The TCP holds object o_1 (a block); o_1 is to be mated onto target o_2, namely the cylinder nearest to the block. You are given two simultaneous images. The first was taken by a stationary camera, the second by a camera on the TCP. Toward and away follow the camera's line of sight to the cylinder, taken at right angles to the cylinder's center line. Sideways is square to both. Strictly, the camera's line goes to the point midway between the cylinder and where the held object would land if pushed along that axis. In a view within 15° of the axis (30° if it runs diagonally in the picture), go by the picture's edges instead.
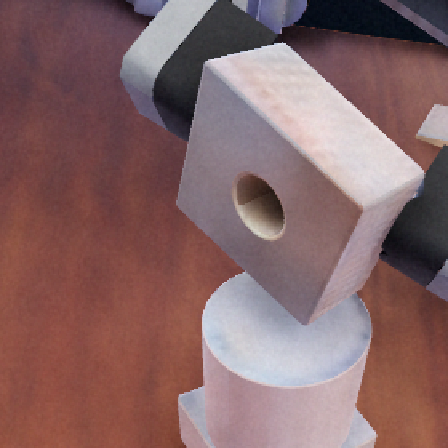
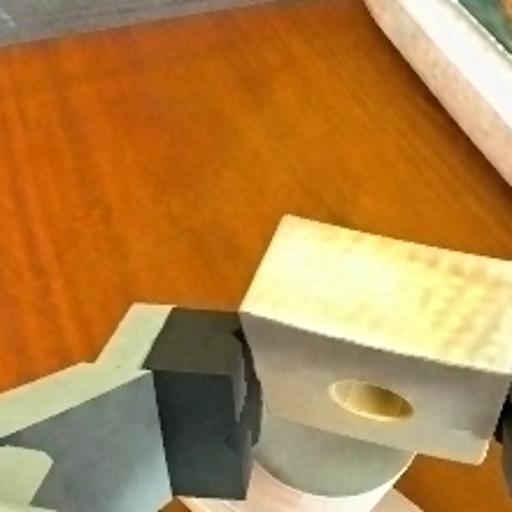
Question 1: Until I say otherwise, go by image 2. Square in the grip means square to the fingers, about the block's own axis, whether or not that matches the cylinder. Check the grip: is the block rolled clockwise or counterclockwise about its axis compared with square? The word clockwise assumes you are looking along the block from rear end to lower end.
Clockwise
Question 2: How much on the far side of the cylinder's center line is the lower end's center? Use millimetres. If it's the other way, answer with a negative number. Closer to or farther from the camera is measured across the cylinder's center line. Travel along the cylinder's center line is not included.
-0.1
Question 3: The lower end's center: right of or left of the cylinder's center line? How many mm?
6.2 mm right
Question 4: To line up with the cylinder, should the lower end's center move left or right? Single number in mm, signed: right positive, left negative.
-6.2
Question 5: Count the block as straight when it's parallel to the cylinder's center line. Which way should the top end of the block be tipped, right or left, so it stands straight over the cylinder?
It should be tipped right.
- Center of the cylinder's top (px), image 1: (290, 320)
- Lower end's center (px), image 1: (272, 249)
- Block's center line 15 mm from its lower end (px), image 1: (295, 187)
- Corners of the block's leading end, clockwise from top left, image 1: (173, 205), (243, 176), (363, 289), (304, 329)
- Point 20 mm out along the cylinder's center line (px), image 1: (298, 237)
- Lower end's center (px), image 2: (386, 398)
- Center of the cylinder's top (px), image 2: (330, 410)
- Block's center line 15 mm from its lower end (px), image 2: (387, 349)
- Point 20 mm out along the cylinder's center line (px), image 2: (356, 355)
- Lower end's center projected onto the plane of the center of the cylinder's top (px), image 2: (367, 428)
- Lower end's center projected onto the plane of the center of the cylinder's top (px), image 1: (269, 299)
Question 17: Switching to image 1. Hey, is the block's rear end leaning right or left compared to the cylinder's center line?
Right
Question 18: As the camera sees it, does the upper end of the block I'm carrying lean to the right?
Yes
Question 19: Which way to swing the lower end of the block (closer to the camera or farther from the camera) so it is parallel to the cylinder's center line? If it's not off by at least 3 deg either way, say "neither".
Closer
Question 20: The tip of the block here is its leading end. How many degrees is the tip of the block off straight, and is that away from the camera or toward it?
5.9°, away from the camera
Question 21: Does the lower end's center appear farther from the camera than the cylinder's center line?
Yes
